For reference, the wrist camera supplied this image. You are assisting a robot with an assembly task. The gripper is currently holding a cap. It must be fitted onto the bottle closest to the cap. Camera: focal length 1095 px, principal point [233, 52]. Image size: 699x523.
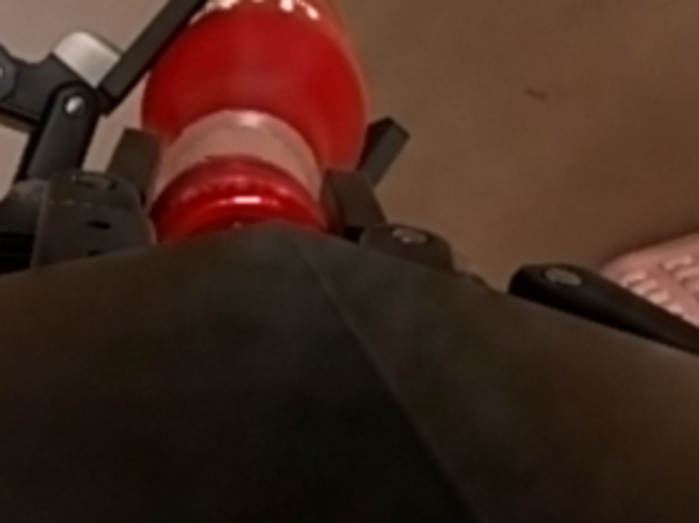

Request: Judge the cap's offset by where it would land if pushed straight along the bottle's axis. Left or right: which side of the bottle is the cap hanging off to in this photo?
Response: right
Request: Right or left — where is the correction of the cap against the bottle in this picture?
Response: Left
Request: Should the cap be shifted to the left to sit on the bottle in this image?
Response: Yes
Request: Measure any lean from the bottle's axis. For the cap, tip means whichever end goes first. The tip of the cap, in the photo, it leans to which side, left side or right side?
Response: left
